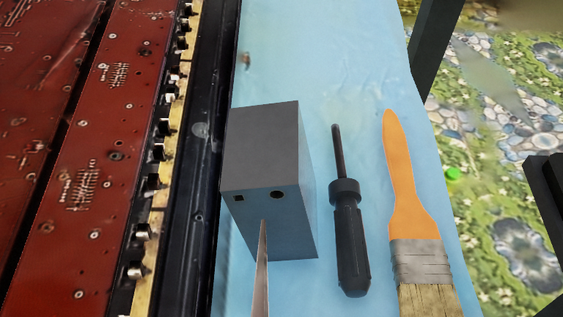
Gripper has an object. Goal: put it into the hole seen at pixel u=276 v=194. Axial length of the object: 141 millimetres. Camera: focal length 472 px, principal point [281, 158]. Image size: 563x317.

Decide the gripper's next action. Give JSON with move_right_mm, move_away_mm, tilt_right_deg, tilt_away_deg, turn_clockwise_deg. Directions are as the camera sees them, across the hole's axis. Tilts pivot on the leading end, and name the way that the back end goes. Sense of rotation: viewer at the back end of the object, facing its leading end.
{"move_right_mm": 5.9, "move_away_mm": -3.5, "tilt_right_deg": -1, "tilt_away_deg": 12, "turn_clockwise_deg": 0}
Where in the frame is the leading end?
[263, 220]
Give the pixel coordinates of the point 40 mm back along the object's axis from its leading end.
[260, 292]
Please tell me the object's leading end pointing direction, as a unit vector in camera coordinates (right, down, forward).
[0.00, -0.63, 0.77]
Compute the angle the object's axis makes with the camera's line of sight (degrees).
47°
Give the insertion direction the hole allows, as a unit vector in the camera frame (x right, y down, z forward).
[0.02, -0.78, 0.62]
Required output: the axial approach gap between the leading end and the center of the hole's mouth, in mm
12.5 mm
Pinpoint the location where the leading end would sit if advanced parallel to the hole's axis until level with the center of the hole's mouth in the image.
[264, 198]
